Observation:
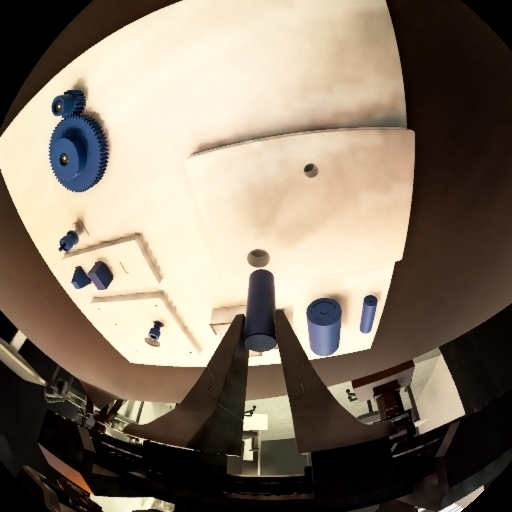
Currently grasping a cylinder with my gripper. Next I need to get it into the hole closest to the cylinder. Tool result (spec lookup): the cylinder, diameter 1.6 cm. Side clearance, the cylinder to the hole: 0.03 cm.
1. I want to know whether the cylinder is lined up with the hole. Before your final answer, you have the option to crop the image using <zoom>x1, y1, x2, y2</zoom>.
<zoom>170, 210, 340, 380</zoom>
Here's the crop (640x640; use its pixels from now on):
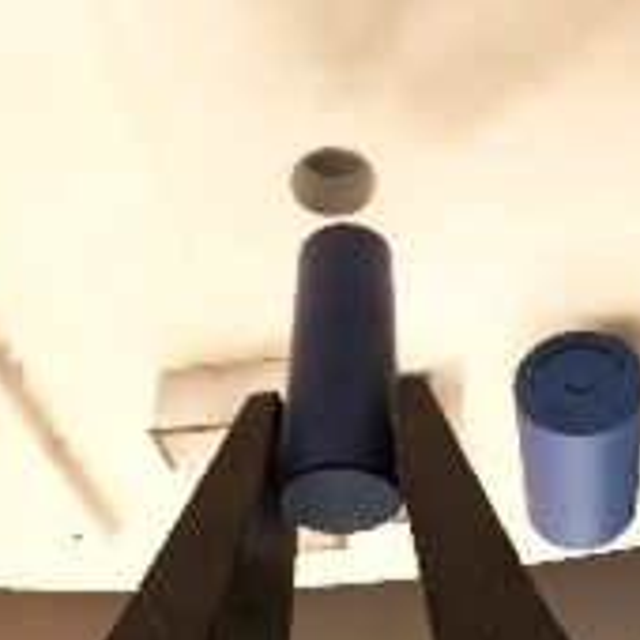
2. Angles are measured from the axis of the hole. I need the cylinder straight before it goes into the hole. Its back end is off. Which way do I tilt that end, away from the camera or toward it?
Away from the camera.
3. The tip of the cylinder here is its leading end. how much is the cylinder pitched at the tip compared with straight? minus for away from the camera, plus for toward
-2.0°
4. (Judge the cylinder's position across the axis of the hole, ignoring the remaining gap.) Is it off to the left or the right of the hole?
right
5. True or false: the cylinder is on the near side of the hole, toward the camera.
True
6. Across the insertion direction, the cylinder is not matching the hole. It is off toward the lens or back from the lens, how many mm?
Toward the lens, 3.5 mm.
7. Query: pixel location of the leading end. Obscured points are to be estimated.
(345, 258)
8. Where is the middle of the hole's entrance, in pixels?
(333, 183)
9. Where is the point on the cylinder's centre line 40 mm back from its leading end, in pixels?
(341, 448)
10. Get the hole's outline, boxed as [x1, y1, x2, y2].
[289, 147, 376, 217]
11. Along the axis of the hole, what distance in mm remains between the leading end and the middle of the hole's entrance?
26.2 mm
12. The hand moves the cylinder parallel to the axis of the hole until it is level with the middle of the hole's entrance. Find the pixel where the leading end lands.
(345, 168)
